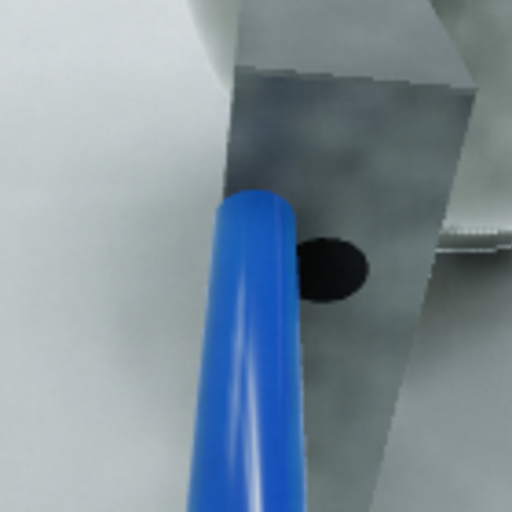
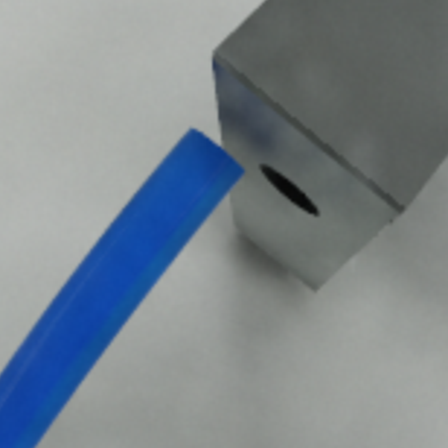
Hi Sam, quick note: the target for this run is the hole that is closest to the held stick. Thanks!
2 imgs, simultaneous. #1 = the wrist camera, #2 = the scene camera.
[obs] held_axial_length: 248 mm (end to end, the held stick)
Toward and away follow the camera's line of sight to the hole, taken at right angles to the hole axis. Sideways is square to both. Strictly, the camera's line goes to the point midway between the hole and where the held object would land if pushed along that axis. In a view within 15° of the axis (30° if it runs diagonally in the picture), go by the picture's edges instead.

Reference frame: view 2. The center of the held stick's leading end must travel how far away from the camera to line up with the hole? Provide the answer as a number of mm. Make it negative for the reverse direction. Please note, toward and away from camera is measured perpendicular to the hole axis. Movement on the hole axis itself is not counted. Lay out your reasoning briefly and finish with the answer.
View 2: leading end at (218, 148), hole at (289, 190)
View 1: leading end at (254, 219), hole at (323, 271)
Let g be the gap along the axis, d the offset away from view 2's camera, and s the offset to the right in view 2
s ≈ -9.5 mm
In view 2 it looks 1.7 mm out along the axis: 0.98 g + 0.21 d + 0.01 s = 1.7
In view 1 it looks -5.7 mm out along the axis: 0.6 g + 0.74 d + 0.3 s = -5.7
Solving: g = 3.2 mm, d = -6.5 mm
Answer: 6.5
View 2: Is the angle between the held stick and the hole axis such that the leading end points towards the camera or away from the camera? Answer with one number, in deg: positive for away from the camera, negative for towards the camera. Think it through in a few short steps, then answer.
Leading end at (218, 148)
30 mm back along its center line: (53, 355)
If it were straight, that would be at (46, 356)
The difference has a component of 4.7 px away from the camera
At about 1.9 px/mm, that's 4.7 / 1.9 = 2.5 mm
Its tail end leans asin(2.5 / 30) = 5° that way, so its leading end points towards the camera
Answer: -5
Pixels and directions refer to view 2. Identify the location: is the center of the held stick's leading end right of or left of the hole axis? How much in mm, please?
left, 9.5 mm
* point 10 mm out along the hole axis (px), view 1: (329, 332)
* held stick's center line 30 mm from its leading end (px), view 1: (242, 486)
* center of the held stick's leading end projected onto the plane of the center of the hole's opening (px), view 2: (237, 127)
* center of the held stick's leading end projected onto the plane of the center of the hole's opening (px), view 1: (254, 202)
